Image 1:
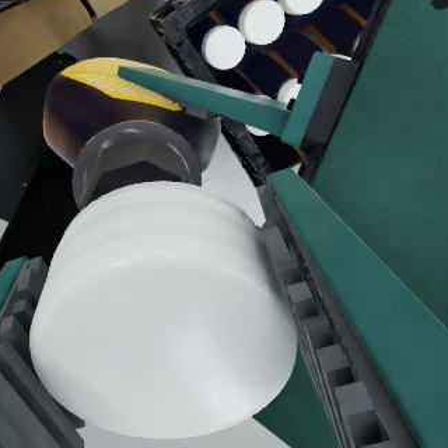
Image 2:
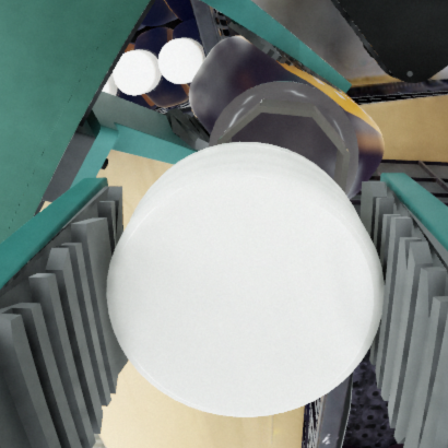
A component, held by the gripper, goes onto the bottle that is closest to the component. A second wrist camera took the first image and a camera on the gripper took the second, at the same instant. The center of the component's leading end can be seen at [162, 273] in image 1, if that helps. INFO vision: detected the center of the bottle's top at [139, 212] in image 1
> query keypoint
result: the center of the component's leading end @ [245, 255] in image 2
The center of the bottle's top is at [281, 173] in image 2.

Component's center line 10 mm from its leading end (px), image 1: [162, 315]
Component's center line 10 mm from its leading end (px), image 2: [245, 282]
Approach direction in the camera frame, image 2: [0.07, -0.34, 0.94]
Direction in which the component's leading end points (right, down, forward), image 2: [-0.04, -0.32, 0.95]
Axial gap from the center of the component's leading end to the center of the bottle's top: 3.48 cm
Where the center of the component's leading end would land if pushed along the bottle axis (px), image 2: [261, 193]
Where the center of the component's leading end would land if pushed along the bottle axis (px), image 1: [148, 191]
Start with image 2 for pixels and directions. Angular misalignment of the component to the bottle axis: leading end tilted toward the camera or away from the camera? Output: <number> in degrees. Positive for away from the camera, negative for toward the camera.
2
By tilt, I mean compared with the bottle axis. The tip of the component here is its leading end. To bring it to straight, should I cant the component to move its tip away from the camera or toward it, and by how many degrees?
Tip toward the camera, 2°
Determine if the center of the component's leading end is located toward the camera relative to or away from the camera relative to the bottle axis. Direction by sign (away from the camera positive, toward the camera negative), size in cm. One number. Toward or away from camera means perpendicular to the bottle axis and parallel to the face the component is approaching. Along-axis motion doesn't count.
0.55
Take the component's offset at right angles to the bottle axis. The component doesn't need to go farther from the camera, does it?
No, it doesn't.
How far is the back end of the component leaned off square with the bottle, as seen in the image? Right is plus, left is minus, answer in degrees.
6°
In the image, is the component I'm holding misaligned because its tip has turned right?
No
